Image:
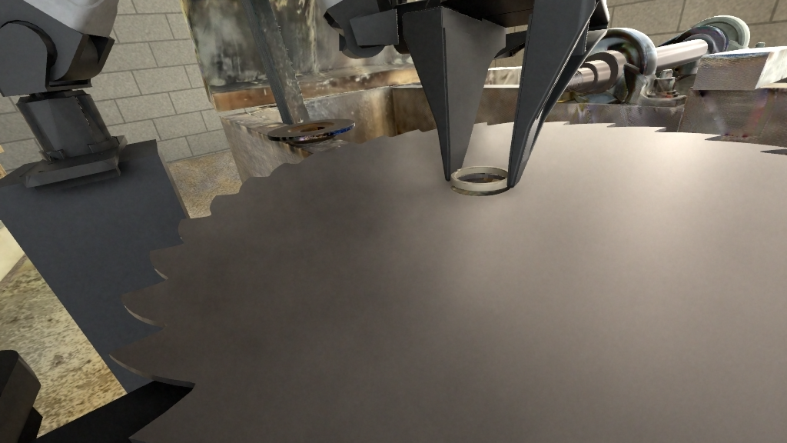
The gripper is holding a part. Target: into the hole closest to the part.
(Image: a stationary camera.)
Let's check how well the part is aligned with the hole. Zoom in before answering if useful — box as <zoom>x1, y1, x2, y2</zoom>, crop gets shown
<zoom>420, 130, 550, 260</zoom>
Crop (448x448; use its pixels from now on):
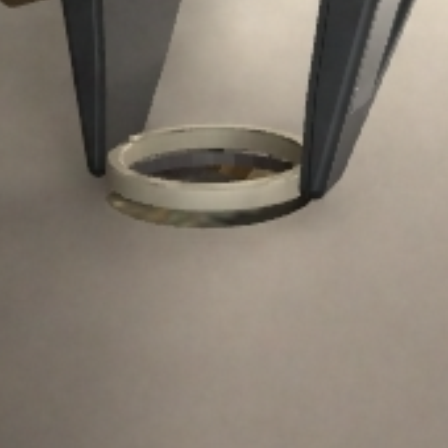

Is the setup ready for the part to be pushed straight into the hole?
Yes. It's lined up and straight, so slide it straight in.
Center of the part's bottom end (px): [210, 175]
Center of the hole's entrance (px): [208, 187]
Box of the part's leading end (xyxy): [105, 144, 319, 212]
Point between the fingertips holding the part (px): [207, 176]
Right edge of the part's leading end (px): [319, 174]
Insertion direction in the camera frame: [0.11, 0.89, 0.45]
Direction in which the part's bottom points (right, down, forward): [0.09, 0.90, 0.42]
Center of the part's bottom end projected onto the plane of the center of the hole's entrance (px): [210, 186]
